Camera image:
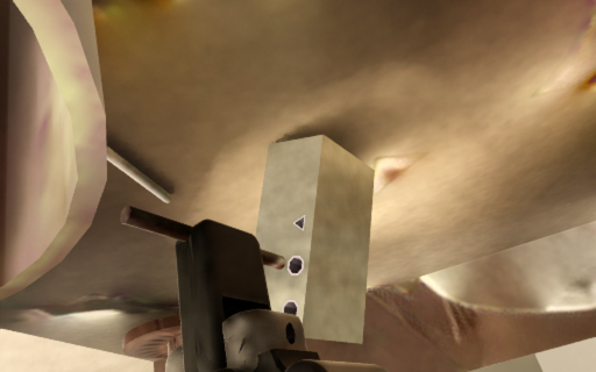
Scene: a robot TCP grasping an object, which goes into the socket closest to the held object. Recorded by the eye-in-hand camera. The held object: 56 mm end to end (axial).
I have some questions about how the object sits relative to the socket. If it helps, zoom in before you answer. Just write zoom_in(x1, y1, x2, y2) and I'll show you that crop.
zoom_in(240, 210, 360, 330)
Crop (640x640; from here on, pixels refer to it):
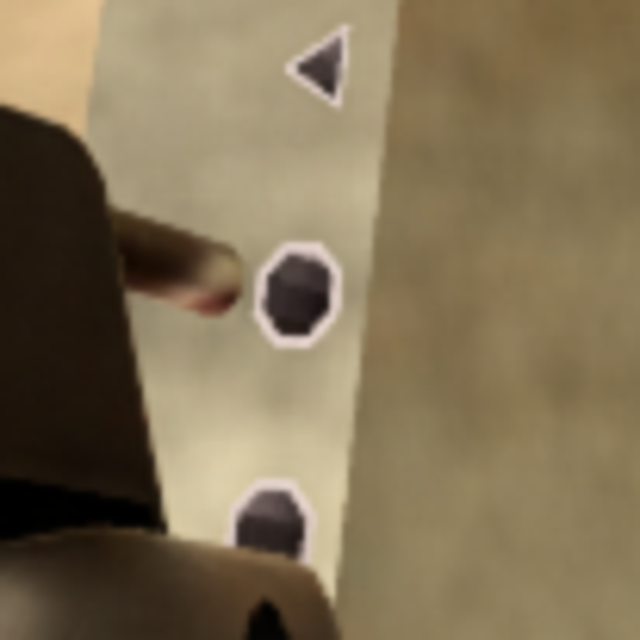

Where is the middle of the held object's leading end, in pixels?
(217, 280)

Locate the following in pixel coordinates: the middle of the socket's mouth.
(297, 294)

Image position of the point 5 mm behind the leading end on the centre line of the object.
(161, 263)

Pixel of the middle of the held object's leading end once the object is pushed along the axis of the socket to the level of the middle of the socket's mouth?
(353, 319)

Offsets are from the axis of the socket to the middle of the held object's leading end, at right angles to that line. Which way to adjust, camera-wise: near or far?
Far.

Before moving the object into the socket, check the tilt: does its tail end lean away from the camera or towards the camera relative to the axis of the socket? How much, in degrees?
Away, 2.3 degrees

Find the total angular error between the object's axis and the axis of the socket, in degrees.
2.4 degrees
